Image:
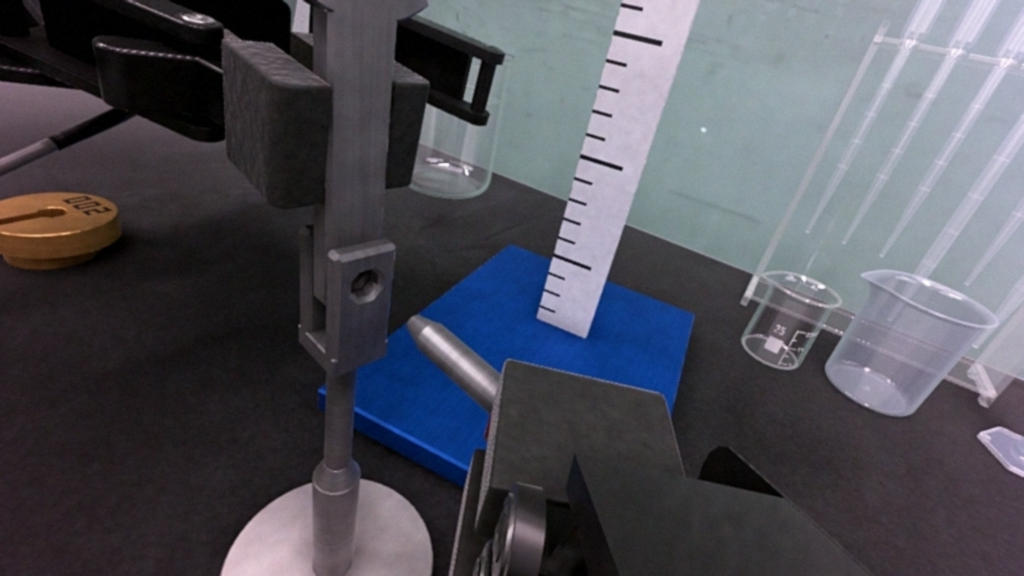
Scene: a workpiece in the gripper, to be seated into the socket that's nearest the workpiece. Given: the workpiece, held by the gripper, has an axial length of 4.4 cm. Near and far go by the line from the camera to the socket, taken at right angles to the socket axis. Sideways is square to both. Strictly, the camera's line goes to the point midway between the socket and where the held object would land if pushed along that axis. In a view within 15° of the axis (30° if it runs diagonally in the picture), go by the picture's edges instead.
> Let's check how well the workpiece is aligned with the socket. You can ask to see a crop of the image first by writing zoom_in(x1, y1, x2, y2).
zoom_in(240, 240, 510, 510)
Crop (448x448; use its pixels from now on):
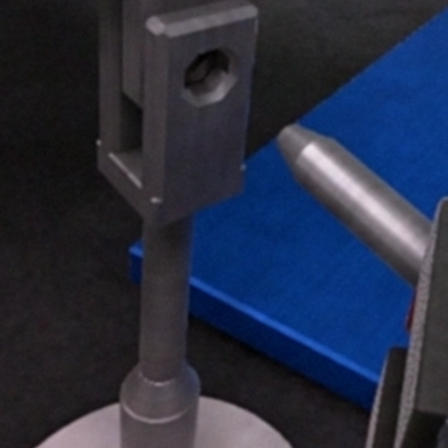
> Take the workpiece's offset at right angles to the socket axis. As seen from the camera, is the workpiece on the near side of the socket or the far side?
near
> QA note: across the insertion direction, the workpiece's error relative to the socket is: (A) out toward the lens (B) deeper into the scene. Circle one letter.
A
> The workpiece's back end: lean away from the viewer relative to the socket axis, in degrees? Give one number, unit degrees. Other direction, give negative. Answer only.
0.6
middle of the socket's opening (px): (210, 75)
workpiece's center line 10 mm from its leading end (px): (356, 196)
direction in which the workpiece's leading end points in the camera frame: [-0.71, -0.50, 0.50]
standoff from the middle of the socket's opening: 15 mm
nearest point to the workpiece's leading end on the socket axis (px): (299, 153)
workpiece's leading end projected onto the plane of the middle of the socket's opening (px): (196, 56)
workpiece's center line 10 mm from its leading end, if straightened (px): (356, 195)
